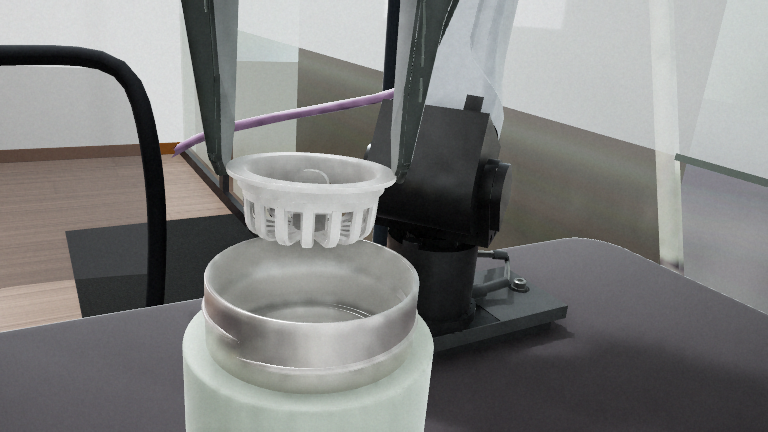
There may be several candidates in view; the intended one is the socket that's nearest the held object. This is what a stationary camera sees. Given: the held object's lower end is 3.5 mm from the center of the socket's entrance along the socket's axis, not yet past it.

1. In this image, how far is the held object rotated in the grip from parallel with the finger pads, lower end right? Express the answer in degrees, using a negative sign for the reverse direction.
0

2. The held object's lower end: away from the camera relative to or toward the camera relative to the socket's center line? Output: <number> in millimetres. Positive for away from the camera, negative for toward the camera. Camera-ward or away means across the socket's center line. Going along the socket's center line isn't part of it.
16

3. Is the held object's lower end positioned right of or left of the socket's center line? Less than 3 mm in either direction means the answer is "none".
none

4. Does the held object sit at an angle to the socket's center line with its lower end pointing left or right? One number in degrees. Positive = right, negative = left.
-1

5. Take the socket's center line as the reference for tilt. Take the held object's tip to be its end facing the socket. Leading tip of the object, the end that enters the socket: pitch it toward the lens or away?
Away
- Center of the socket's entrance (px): (314, 271)
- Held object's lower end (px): (309, 232)
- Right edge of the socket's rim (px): (413, 274)
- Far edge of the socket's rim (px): (315, 233)
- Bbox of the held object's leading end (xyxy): [248, 215, 368, 252]
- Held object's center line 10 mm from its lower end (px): (311, 195)
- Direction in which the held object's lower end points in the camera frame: [-0.08, 0.96, 0.27]
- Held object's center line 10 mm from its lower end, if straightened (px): (310, 195)
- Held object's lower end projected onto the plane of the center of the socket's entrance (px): (309, 244)
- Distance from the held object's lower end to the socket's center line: 16 mm
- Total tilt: 4 degrees
